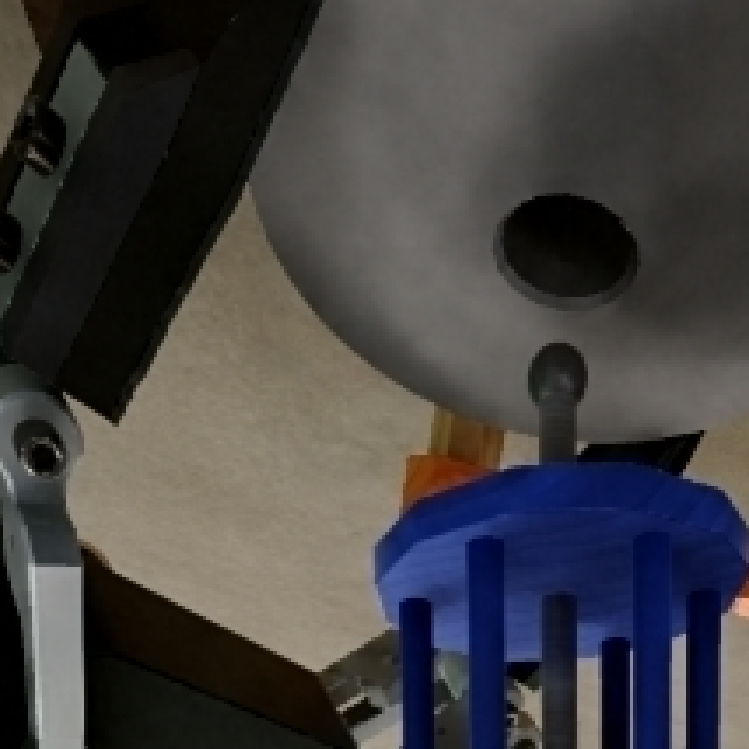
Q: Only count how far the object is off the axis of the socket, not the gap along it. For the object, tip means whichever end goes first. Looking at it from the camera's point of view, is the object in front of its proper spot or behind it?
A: behind
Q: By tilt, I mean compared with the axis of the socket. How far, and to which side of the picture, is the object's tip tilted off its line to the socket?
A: 10° to the left
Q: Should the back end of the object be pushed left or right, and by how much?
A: Left, 10°
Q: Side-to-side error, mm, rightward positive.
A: 0.8 mm
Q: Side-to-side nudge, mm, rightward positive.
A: -0.8 mm
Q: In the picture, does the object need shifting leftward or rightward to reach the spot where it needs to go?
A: It needs shifting leftward.
